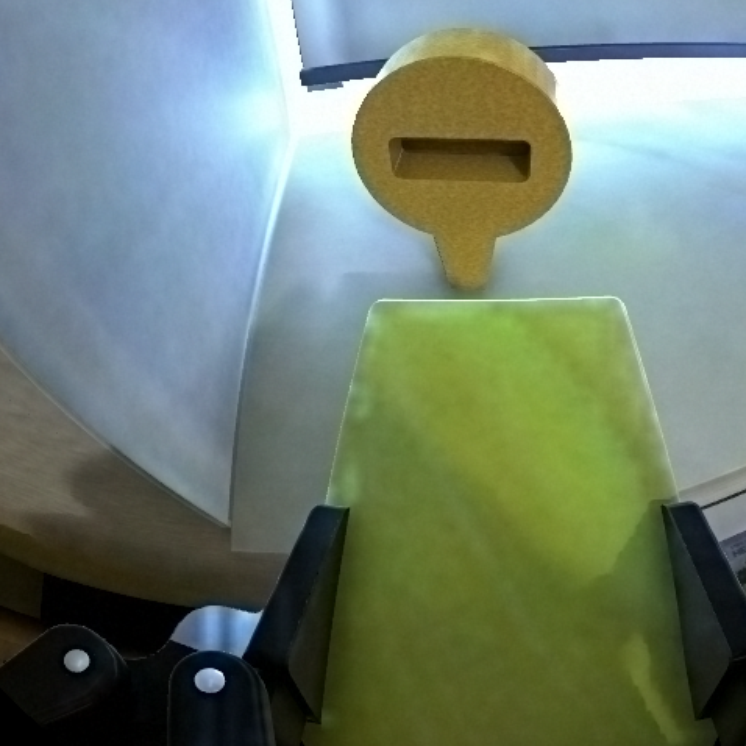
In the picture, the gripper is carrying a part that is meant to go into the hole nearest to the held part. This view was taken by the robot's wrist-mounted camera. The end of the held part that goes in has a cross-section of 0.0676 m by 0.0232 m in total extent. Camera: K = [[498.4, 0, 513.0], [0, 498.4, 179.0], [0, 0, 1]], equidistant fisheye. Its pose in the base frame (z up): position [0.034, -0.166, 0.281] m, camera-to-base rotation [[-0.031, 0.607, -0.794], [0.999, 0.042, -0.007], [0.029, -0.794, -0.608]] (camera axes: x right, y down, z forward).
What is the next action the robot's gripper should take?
Tilt the part's tail end 3° left and 9° away from the camera, pivoting on its leading end. Move the part 21 mm left and 31 mm away from the camera. Then push it straight in.
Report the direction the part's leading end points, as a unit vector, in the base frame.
[-0.99, -0.07, -0.14]
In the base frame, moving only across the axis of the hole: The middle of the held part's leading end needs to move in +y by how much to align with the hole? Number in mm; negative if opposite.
-25
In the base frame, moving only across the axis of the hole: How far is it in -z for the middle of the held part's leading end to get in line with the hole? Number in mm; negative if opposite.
29
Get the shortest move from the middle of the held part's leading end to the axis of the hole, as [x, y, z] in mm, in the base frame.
[0.0, -24.8, -28.6]
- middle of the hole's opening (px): x=459, y=160
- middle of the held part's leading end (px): x=497, y=323
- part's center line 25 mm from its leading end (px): x=499, y=396
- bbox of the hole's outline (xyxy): [387, 137, 531, 182]
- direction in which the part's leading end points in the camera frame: [-0.04, -0.49, 0.87]
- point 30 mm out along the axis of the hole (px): x=451, y=199
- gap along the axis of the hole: 116 mm
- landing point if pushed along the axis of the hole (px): x=511, y=110
